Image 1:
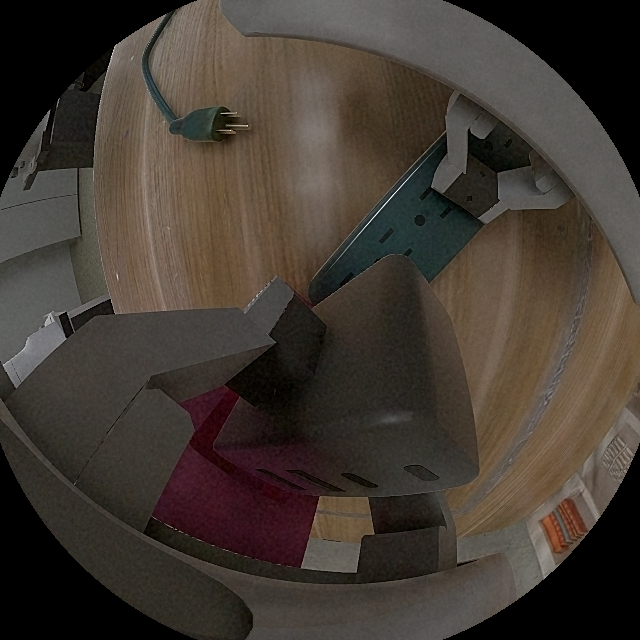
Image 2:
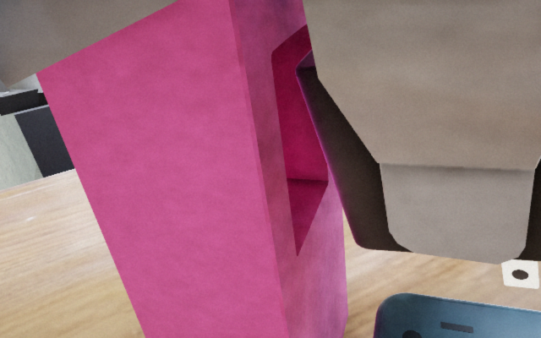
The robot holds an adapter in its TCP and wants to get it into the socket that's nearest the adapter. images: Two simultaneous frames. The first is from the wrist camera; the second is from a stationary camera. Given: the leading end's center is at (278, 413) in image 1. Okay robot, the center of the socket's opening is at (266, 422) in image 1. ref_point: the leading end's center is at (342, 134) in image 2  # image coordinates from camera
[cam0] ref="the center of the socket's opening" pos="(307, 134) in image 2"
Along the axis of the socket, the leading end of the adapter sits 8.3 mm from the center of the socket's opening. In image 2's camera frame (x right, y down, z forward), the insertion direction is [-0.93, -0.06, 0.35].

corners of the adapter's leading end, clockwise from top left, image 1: (273, 341), (324, 385), (288, 492), (210, 451)
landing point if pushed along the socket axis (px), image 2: (306, 133)
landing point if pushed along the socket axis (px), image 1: (265, 423)
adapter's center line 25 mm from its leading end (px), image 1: (338, 393)

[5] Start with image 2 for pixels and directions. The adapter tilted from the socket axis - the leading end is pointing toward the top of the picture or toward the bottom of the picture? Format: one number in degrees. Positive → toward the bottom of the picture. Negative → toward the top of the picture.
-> 6

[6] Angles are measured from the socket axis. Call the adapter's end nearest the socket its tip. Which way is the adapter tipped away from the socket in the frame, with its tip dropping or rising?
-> dropping

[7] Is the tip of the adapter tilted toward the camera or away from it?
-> away

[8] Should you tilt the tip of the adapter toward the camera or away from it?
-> toward

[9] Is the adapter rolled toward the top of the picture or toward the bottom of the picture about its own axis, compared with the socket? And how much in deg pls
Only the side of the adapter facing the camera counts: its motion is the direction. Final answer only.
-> 6 degrees down

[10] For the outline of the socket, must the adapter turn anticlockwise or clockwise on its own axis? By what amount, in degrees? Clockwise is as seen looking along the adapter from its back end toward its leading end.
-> 6 degrees clockwise
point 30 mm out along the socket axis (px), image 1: (323, 377)
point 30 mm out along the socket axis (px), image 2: (447, 138)

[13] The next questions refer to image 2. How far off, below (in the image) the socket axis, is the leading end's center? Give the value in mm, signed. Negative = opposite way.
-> -0.2
